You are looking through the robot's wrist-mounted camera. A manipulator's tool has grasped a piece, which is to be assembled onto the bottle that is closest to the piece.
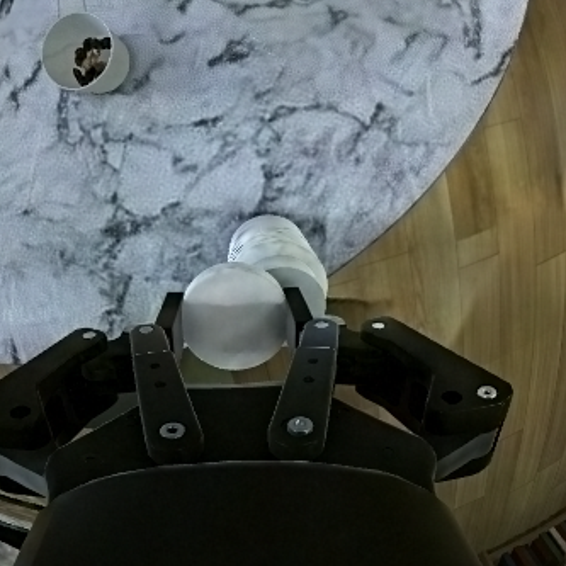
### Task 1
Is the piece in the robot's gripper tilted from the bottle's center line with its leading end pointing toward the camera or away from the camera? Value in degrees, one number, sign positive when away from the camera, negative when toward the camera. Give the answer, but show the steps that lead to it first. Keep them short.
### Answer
If it were straight, the piece would be seen about 25° from end-on
It's seen about 20° from end-on
Its back end leans 25 - 20 = 5° toward the camera, so its leading end points away from the camera
=> 5
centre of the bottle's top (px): (281, 308)
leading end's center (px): (234, 312)
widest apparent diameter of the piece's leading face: 105 px
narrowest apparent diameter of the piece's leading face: 96 px
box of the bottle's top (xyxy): [236, 267, 326, 346]
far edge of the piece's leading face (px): (240, 358)
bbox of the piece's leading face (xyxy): [181, 261, 287, 358]
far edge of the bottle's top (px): (285, 347)
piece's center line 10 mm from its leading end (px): (234, 320)
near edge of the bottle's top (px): (278, 266)
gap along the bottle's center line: 2.6 mm
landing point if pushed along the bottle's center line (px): (234, 309)
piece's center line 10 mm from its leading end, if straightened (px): (234, 321)
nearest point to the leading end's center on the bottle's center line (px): (282, 311)
